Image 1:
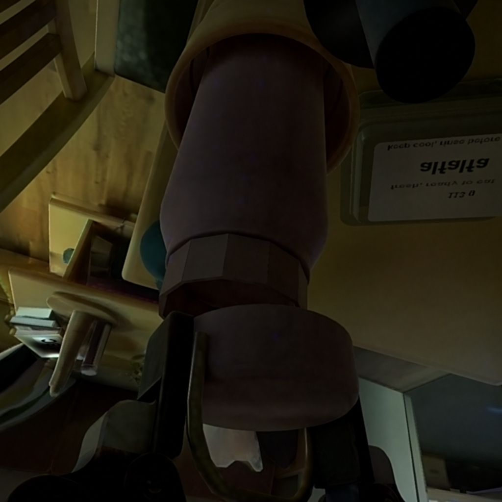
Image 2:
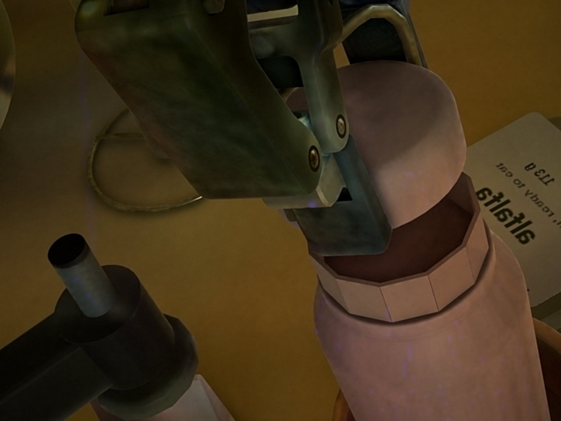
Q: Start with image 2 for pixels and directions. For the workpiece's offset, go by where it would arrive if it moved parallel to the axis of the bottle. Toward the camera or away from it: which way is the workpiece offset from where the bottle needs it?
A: Away

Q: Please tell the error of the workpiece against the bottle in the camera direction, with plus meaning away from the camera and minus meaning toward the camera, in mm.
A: +11.5 mm

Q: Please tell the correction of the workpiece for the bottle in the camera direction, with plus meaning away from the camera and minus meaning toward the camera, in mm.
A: -11.5 mm

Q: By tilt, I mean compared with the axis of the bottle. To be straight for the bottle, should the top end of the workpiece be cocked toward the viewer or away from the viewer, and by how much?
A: Toward the viewer, 4°

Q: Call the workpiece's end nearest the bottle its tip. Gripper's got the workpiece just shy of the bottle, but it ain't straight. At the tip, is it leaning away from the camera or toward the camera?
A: Toward

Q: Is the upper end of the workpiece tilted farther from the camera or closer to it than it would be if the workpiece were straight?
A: farther

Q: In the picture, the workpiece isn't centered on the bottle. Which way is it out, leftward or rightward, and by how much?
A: Leftward, 2.0 mm
